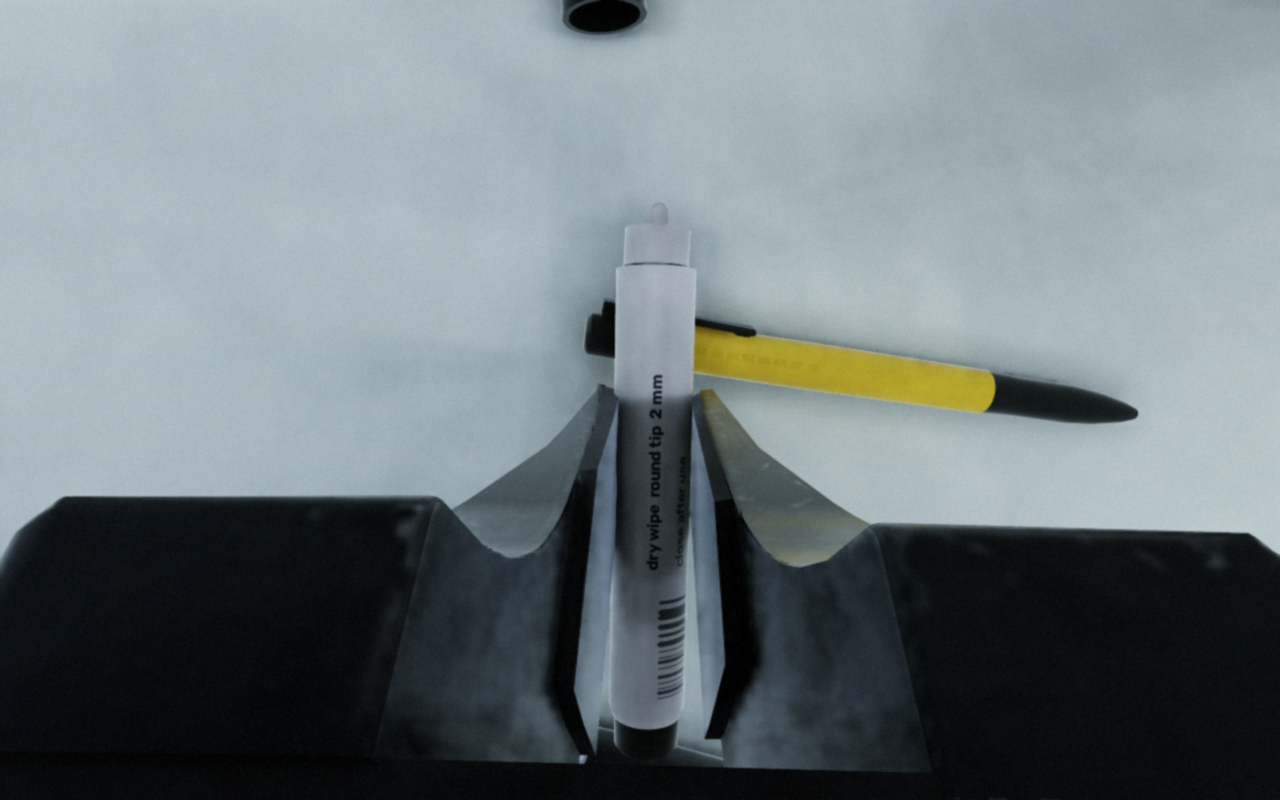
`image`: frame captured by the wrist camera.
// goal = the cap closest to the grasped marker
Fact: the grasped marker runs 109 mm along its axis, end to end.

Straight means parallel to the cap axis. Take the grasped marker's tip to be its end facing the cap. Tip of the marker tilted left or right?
Right
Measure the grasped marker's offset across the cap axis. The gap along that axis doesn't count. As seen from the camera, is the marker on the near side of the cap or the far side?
near
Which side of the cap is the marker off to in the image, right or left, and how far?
Right, 7.5 mm
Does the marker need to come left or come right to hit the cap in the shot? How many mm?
Left, 7.5 mm
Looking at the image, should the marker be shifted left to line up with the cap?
Yes
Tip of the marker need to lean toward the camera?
Yes
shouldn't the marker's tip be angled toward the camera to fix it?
yes
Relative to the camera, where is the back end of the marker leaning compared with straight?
Toward the camera
